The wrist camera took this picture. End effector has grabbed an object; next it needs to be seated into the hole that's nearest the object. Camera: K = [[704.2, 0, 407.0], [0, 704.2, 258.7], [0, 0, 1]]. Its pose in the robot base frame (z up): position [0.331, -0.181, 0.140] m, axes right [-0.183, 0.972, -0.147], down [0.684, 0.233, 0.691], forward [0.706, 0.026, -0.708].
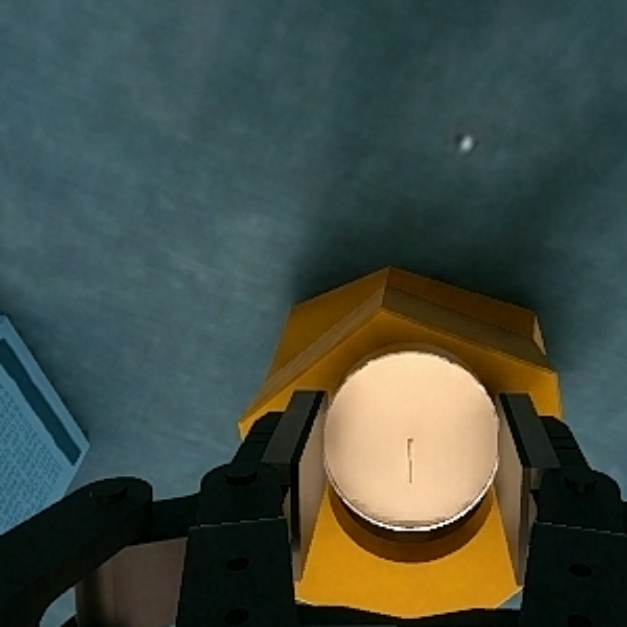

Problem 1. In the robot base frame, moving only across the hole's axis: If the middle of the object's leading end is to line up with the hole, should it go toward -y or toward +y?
+y
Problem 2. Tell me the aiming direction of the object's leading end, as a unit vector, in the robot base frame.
[0.69, 0.03, -0.72]
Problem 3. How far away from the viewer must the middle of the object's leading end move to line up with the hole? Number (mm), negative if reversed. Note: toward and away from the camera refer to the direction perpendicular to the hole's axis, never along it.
17.3
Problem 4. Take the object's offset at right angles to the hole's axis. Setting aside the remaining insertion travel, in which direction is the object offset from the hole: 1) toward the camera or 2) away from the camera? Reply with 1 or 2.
1
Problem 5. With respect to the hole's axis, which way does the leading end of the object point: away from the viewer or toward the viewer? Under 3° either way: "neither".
Away
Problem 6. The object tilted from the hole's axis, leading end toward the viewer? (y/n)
No
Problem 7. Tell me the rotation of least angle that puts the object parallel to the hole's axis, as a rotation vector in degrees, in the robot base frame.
[-1, 7, -1]
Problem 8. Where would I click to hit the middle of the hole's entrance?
[411, 485]
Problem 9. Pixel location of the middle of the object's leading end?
[411, 423]
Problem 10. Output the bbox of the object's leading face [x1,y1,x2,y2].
[329, 342, 493, 505]
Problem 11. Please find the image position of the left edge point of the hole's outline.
[327, 484]
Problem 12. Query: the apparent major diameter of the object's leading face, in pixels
164
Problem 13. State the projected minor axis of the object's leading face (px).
162
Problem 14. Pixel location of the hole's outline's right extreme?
[495, 485]
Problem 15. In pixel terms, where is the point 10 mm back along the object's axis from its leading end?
[410, 435]
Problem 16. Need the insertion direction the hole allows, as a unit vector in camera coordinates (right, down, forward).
[0.01, -0.14, 0.99]
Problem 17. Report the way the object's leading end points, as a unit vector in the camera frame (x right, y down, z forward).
[0.01, -0.02, 1.00]
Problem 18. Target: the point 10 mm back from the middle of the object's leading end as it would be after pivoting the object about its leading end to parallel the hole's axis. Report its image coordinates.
[411, 440]
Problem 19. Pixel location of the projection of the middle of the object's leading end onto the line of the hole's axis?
[411, 494]
